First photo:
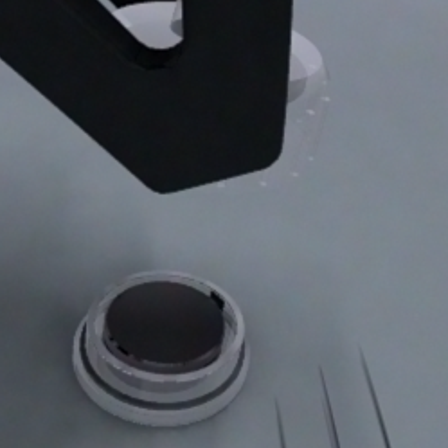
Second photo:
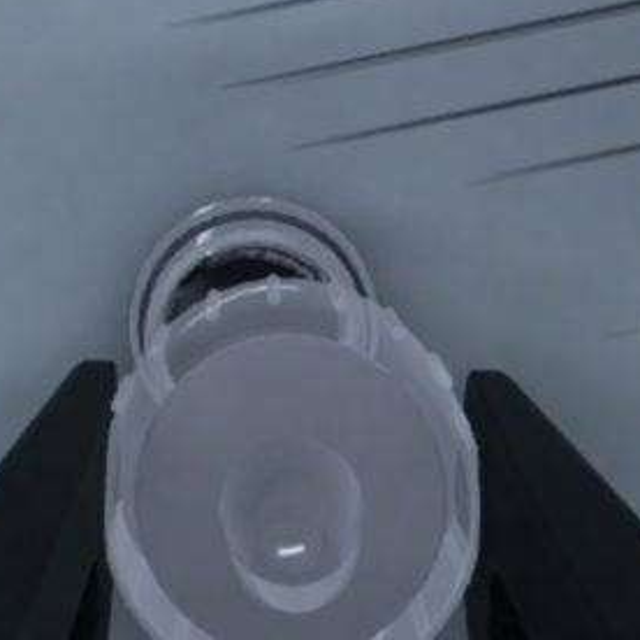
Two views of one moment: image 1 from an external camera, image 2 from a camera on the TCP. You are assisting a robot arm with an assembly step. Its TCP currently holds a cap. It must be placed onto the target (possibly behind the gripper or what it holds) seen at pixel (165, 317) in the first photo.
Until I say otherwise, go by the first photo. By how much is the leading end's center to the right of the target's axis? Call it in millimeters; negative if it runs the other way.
1.6
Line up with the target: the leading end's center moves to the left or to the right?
Left
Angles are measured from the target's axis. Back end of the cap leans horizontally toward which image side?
Right
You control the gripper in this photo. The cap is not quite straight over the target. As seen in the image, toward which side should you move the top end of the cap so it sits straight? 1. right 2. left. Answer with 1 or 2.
2
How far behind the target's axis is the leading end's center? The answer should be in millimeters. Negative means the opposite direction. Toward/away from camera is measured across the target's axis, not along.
-2.5
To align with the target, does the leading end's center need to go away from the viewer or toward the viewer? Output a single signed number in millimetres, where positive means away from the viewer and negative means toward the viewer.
2.5
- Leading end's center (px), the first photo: (197, 128)
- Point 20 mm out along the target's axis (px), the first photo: (178, 216)
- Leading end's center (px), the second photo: (286, 456)
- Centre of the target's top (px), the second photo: (249, 343)
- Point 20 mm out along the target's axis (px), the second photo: (254, 408)
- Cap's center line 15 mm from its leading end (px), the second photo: (292, 520)
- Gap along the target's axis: 35.5 mm
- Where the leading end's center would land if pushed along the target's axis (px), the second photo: (270, 327)
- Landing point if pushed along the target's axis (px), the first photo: (173, 329)
